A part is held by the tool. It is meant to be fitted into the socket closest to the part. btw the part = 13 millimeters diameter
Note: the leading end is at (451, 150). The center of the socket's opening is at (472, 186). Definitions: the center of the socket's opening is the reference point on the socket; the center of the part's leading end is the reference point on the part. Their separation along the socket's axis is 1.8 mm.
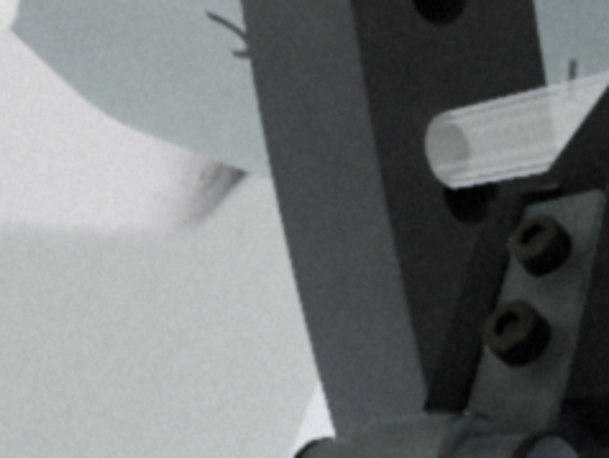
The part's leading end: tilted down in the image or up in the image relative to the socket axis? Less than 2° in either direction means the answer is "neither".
Down

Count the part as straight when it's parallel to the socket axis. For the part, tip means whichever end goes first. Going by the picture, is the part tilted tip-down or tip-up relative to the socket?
tip-down

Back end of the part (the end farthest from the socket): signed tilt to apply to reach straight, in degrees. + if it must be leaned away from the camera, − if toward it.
-6°

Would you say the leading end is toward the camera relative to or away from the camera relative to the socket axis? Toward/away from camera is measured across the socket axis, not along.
Toward

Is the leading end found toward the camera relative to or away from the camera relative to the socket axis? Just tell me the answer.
Toward
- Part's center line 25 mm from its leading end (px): (573, 123)
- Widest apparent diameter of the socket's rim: 77 px
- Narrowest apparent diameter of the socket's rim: 55 px
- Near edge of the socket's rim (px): (443, 186)
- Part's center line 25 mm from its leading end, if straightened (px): (565, 149)
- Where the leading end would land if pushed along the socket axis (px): (444, 150)
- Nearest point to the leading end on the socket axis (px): (479, 186)
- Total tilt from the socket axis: 11°
